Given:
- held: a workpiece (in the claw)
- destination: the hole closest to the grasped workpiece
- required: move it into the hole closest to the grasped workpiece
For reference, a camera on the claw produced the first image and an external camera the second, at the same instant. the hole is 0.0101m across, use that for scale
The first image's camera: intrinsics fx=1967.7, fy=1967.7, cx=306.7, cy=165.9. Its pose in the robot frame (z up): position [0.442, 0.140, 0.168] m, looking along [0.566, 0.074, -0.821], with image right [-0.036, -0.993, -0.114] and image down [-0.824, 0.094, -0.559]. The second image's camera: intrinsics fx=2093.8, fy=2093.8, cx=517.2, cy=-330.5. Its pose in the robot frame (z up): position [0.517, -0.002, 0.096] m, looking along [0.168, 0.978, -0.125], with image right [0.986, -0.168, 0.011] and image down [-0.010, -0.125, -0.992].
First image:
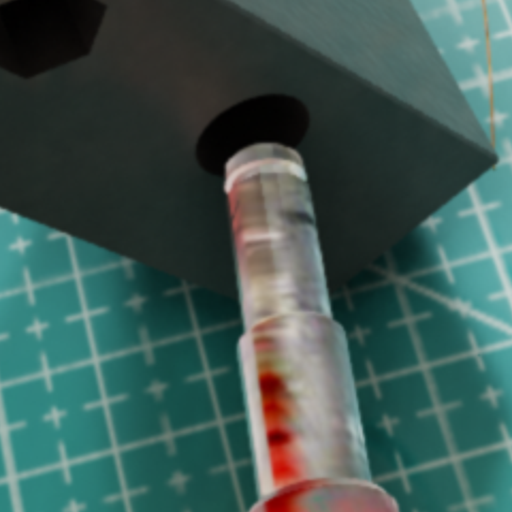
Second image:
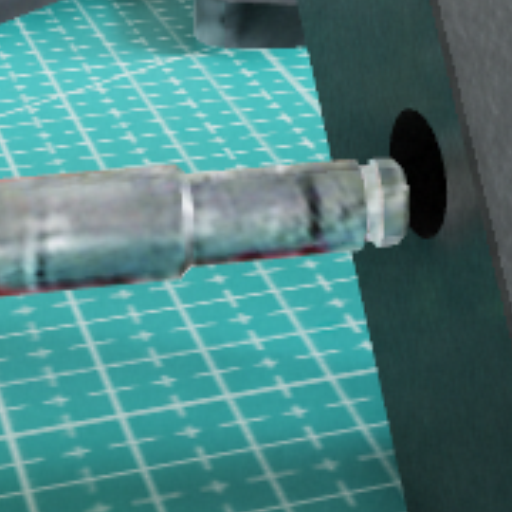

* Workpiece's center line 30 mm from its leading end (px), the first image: [313, 485]
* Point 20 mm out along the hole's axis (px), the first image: [343, 326]
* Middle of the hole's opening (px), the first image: [252, 136]
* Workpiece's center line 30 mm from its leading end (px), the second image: [11, 236]
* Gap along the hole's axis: 1.3 mm
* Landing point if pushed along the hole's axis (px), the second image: [417, 197]
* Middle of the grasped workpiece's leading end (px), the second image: [402, 200]
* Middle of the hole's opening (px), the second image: [417, 173]
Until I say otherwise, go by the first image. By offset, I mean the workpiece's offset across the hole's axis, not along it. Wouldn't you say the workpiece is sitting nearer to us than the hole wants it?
No
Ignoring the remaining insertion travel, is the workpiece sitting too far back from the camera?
Yes.
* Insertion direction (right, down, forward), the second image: [0.87, -0.05, 0.49]
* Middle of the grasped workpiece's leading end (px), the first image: [262, 161]
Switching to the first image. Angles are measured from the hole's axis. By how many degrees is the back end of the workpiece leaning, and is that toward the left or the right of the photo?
13°, toward the left.
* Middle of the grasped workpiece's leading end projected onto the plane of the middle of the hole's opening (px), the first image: [256, 149]
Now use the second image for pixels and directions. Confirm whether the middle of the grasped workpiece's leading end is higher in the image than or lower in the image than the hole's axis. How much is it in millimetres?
Lower, 1.8 mm
